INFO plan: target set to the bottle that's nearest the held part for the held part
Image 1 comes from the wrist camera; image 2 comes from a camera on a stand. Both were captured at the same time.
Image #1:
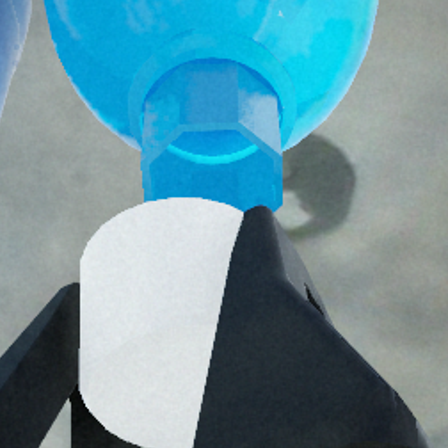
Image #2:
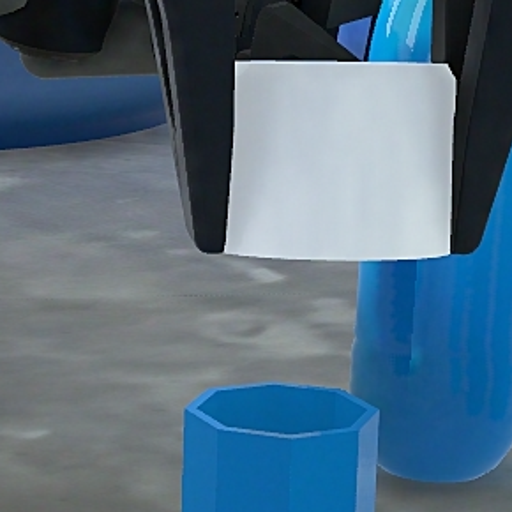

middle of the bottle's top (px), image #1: (212, 184)
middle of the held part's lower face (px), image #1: (179, 271)
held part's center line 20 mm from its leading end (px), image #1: (186, 370)
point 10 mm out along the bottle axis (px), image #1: (212, 217)
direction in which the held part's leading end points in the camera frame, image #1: [-0.09, -0.72, 0.69]
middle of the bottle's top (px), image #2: (281, 408)
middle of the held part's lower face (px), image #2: (331, 250)
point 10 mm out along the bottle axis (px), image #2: (284, 335)
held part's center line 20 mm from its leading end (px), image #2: (334, 94)
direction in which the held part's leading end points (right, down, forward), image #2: [-0.01, 0.99, 0.11]
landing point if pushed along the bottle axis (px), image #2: (325, 410)
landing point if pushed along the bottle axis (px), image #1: (181, 194)
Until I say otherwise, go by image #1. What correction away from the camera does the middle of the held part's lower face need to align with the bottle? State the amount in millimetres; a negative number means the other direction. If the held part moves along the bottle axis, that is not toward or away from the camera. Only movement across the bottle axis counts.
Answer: -2.2
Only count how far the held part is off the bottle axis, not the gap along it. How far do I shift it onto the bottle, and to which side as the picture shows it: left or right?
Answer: 5.2 mm to the right
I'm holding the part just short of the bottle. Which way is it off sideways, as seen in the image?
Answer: Left.
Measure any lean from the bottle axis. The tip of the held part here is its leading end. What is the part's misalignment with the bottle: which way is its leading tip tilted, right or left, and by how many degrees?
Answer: Left, 4 degrees
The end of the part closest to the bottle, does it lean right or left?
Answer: It leans left.
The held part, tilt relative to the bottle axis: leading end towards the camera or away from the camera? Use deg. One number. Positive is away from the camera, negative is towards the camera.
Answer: -8
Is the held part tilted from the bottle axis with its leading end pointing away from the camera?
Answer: no
